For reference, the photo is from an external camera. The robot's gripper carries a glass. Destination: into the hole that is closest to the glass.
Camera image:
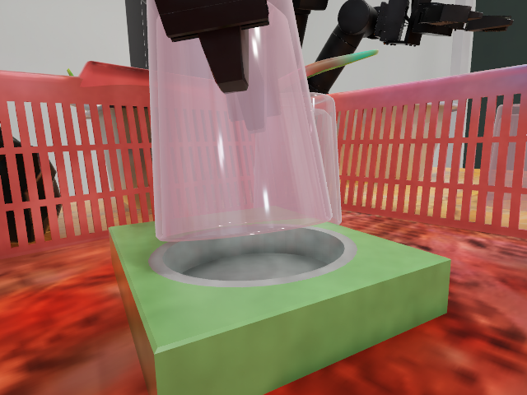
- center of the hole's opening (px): (256, 246)
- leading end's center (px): (248, 228)
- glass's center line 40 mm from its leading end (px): (236, 123)
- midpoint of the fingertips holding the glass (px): (249, 127)
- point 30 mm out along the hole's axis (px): (254, 169)
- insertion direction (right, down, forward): [0.02, 0.99, 0.17]
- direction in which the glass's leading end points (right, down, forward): [0.11, 0.99, -0.02]
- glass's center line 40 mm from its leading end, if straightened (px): (244, 119)
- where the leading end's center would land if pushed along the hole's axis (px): (248, 249)
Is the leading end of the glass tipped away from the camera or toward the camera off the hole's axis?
toward
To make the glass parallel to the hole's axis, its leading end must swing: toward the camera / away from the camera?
away
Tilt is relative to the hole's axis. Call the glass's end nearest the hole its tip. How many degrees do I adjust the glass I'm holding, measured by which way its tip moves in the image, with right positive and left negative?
-5°
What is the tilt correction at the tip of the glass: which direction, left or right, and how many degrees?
Left, 5°
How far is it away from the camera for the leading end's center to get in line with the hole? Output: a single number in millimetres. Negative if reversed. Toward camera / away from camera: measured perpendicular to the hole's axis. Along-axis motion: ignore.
+2.7
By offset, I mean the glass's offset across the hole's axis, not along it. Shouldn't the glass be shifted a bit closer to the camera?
No
